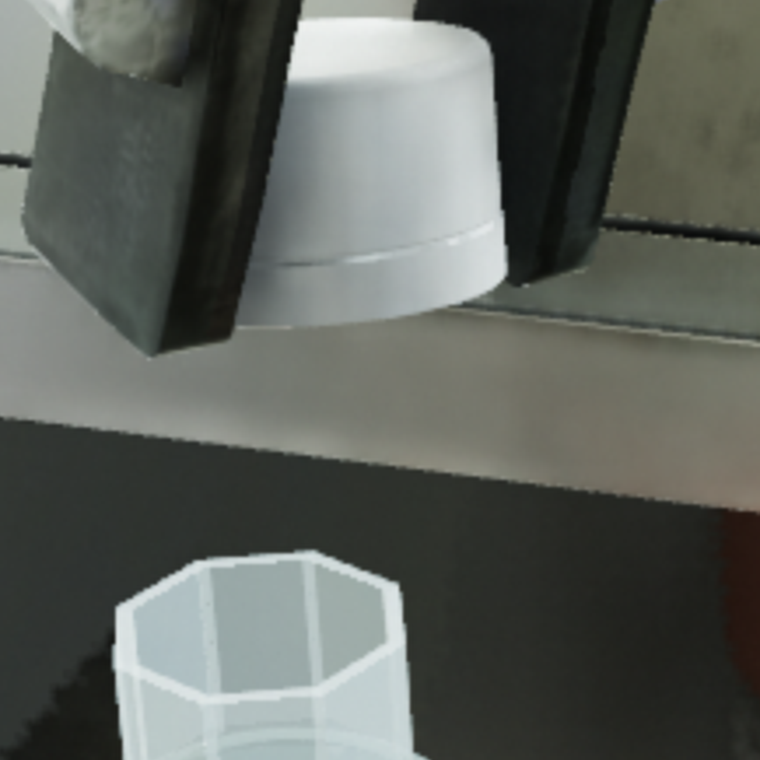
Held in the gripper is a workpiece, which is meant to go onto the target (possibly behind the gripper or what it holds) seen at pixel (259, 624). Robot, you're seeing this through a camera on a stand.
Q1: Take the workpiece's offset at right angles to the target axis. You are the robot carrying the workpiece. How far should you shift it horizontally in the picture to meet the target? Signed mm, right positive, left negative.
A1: -7 mm

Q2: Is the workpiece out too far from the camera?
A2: Yes

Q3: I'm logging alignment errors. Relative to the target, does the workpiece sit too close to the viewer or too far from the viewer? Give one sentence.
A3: It sits too far from the viewer.

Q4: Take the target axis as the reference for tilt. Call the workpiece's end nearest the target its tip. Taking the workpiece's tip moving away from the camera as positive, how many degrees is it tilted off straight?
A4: -13°
